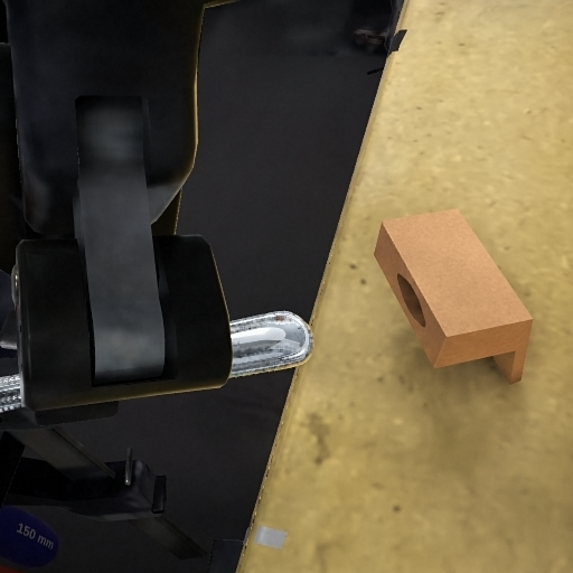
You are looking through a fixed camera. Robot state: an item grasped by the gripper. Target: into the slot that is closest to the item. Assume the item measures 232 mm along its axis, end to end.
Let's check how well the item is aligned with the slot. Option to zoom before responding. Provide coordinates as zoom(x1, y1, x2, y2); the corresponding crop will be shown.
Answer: zoom(210, 150, 520, 460)
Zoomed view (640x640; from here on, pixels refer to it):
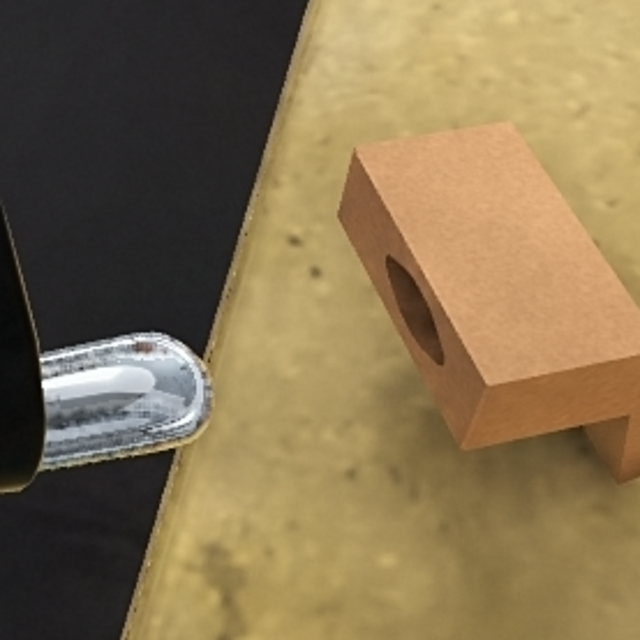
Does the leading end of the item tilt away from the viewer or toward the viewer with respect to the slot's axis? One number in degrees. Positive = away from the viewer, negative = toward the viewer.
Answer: 0
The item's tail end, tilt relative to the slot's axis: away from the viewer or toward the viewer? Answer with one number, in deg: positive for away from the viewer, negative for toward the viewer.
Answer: 0
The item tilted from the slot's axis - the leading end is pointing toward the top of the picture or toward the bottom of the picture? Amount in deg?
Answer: 0°
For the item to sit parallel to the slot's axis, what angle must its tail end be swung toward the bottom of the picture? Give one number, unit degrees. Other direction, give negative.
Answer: 0
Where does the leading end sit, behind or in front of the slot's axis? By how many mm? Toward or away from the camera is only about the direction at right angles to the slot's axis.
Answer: behind, 5.4 mm
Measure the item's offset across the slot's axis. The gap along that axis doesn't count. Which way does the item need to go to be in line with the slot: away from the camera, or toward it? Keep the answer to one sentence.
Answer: It needs to go toward the camera.
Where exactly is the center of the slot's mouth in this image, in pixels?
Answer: (413, 309)
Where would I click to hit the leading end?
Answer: (210, 378)
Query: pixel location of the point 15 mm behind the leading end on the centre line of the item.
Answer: (114, 396)
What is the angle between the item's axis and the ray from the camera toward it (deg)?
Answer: 74°
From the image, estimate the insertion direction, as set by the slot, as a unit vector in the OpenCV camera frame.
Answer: [0.95, -0.17, 0.24]
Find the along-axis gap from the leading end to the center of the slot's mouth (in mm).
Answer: 31.8 mm
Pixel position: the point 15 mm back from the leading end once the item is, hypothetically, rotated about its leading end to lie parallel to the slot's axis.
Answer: (114, 397)
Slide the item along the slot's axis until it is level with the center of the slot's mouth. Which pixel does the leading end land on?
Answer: (405, 339)
